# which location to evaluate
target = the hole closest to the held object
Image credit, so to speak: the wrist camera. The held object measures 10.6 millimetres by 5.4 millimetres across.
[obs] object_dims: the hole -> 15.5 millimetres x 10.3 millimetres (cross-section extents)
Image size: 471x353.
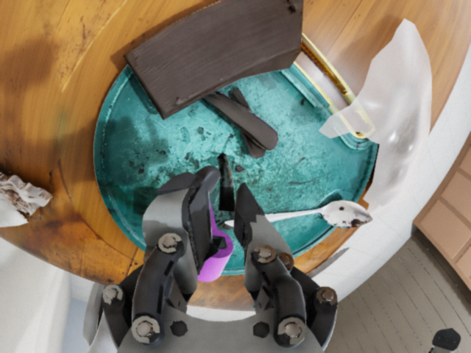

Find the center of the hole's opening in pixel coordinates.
(213, 241)

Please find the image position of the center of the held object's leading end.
(226, 209)

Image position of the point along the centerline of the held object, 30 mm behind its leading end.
(224, 169)

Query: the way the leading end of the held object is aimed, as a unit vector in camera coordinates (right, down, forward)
[0.02, 0.82, 0.57]

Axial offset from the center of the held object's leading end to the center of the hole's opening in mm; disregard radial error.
30.4 mm

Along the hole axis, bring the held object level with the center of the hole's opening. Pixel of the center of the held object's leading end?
(213, 241)

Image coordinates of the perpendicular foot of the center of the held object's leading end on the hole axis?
(226, 209)

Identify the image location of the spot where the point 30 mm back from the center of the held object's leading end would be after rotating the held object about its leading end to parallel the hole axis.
(242, 168)

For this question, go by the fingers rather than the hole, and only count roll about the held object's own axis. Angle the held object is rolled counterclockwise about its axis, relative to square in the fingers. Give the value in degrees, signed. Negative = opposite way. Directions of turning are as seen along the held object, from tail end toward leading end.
-6

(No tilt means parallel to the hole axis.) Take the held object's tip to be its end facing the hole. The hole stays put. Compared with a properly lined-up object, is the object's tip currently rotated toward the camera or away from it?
The tip is rotated 11° away from the camera.

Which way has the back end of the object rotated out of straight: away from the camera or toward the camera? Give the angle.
Toward the camera, 11°

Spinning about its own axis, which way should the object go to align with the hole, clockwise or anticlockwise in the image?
It should go anticlockwise.

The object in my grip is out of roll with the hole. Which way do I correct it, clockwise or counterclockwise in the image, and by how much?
Counterclockwise, by 16°.

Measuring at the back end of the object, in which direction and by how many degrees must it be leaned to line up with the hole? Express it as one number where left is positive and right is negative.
-18°
